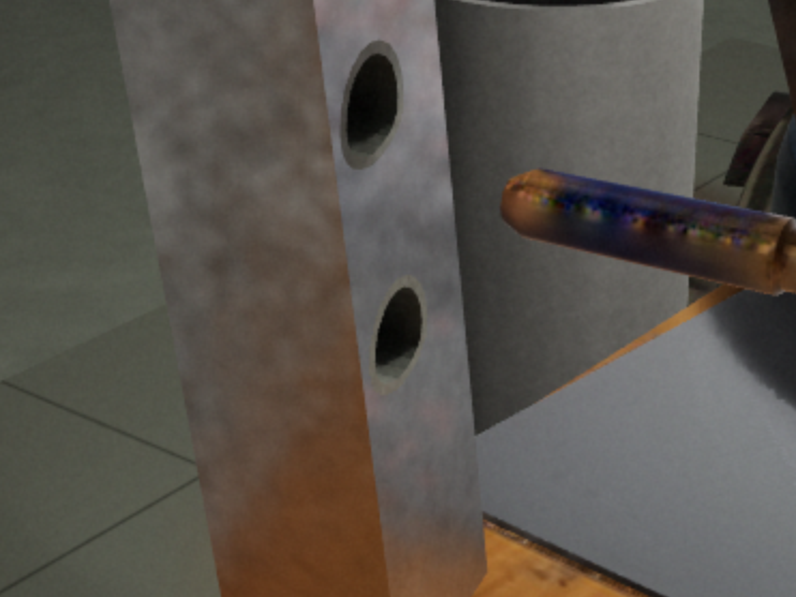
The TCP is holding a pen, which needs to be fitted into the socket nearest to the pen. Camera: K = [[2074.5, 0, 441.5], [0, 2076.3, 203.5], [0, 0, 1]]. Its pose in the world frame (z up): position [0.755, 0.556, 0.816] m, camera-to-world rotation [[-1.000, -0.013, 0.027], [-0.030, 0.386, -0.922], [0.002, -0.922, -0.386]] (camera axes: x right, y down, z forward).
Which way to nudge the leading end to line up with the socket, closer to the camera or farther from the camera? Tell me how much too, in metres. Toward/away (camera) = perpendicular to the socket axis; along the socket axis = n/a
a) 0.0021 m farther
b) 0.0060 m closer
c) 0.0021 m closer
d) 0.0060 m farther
b
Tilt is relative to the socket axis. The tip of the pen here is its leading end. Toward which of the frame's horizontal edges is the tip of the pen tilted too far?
Toward the top edge
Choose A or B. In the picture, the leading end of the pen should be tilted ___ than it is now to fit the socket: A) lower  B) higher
A
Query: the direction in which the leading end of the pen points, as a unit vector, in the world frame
[0.89, -0.46, 0.01]
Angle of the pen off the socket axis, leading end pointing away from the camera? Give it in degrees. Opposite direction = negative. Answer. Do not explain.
2.6
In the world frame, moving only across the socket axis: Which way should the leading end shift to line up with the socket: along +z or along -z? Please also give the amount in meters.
+z, 0.0120 m
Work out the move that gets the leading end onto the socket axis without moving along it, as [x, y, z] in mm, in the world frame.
[0.5, 1.2, 12.0]
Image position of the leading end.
(511, 199)
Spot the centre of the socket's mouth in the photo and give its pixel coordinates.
(372, 108)
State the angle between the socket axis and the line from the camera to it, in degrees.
63.5°
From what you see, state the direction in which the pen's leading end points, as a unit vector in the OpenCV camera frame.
[-0.87, -0.20, 0.45]
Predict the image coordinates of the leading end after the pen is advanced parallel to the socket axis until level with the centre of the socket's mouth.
(377, 174)
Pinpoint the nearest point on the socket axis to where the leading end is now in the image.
(509, 131)
